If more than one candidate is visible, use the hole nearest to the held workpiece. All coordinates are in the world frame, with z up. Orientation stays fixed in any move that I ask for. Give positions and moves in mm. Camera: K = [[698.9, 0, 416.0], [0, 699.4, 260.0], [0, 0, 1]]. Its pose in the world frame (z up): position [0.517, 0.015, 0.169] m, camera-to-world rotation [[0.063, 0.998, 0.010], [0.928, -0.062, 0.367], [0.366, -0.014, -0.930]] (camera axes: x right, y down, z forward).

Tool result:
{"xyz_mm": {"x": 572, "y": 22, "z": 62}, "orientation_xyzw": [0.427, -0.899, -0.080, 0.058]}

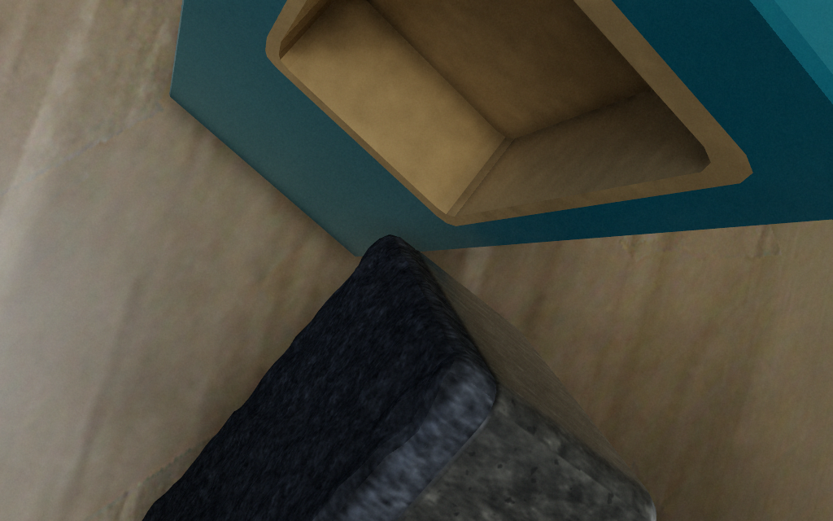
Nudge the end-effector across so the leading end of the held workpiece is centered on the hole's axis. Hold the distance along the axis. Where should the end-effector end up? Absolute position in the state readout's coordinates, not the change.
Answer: {"x": 553, "y": 2, "z": 70}
